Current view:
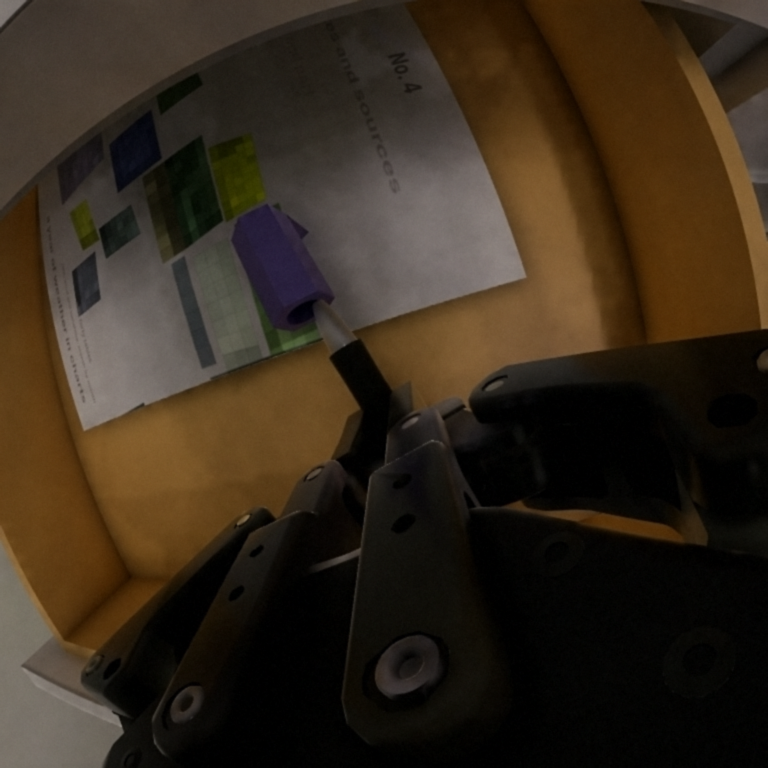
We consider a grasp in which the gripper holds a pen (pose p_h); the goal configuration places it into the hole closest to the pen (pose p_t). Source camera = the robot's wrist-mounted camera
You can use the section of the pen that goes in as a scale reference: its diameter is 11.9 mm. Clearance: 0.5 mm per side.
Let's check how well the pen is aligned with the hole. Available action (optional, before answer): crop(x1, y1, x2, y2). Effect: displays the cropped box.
crop(220, 240, 410, 430)
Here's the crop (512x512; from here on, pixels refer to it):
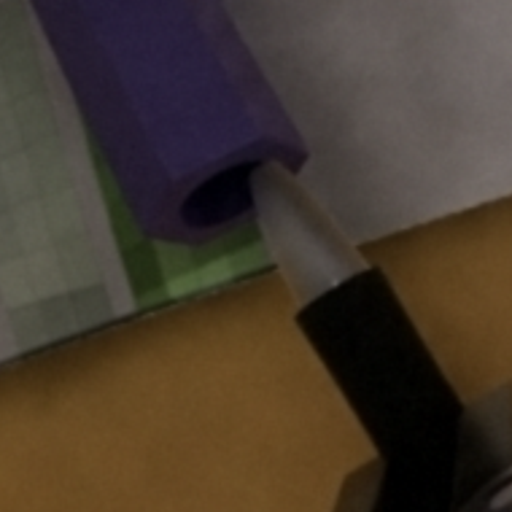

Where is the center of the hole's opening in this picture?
[227, 195]

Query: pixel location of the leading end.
[261, 167]

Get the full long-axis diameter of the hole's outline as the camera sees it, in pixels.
108

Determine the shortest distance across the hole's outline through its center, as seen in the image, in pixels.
47

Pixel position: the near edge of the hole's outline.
[215, 174]

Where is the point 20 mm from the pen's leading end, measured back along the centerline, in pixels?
[350, 313]

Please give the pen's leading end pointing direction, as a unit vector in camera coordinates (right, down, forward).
[-0.52, -0.85, -0.05]

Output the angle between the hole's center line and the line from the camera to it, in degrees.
64

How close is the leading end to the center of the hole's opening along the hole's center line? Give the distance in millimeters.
1.3 mm

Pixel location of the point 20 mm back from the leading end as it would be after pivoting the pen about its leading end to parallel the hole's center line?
[342, 309]

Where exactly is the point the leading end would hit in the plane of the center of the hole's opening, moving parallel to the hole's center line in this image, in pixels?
[256, 158]

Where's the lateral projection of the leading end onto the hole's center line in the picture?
[232, 204]

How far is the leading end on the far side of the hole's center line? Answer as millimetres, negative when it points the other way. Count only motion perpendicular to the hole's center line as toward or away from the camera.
-4.8

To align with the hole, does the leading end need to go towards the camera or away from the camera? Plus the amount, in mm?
4.8 mm away

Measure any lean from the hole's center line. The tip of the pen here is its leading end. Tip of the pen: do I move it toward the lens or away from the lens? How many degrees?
Away from the lens, 14°

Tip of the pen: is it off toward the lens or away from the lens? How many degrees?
Toward the lens, 14°

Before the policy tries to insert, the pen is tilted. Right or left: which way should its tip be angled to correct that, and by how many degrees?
Right, 2 degrees

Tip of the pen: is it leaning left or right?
Left.

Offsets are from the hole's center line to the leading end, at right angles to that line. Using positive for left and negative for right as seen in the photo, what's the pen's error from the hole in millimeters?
-5.0 mm

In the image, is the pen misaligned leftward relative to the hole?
No

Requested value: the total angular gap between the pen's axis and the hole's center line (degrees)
14
